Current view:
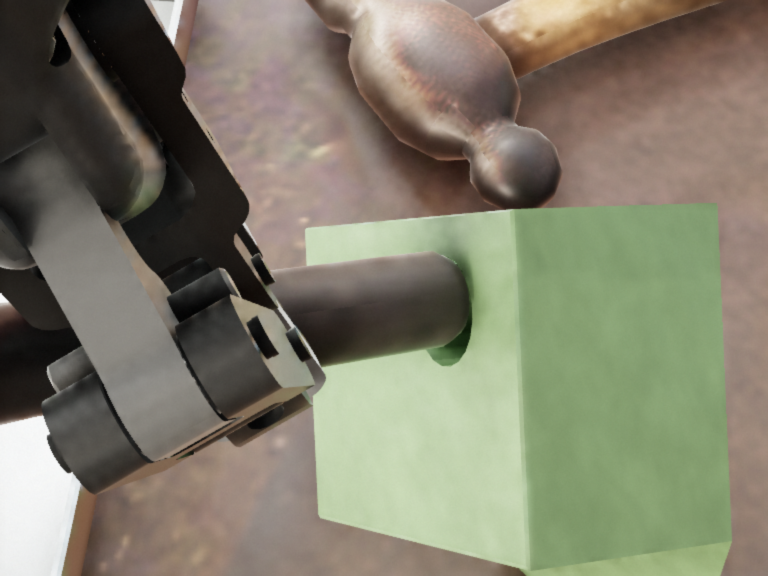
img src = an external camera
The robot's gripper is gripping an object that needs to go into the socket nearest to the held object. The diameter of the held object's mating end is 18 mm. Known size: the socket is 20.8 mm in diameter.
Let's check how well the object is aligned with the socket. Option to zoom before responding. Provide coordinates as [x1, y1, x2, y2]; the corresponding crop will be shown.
[200, 140, 530, 470]
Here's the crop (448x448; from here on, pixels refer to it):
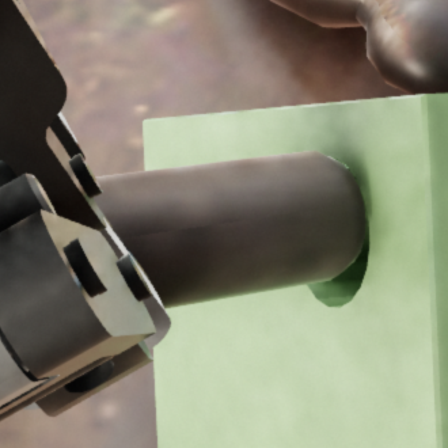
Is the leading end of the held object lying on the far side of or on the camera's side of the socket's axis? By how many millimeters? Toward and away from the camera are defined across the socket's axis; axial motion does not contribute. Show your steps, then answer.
Leading end at x=335, y=212, socket at x=330, y=232
Gap along the axis ≈ 0.9 mm
Pushed straight in, it lands at x=341, y=212
Its miss has a component of 11.8 px towards the camera
Scale that way ≈ 3.64 px/mm
Offset = 11.8 / 3.64 = 3.2 mm
So: Camera's side, 3.2 mm
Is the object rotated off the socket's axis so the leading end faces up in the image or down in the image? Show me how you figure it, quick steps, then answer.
Leading end at x=335, y=212
30 mm back along its center line: x=143, y=241
If it were straight, that would be at x=137, y=224
The difference has a component of 17.2 px down in the image
At about 7.65 px/mm, that's 17.2 / 7.65 = 2.2 mm
Its rear end leans asin(2.2 / 30) = 4° that way, so its leading end points up in the image
So: Up
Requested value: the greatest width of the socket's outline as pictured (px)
151 px
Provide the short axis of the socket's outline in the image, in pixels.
75 px
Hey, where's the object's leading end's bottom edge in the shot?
x=343, y=272
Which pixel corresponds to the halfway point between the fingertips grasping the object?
x=33, y=248
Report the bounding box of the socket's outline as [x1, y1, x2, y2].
[293, 156, 369, 307]
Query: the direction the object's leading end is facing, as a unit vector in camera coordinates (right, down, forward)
[0.86, -0.12, 0.50]
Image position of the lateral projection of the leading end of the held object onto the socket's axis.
x=324, y=232
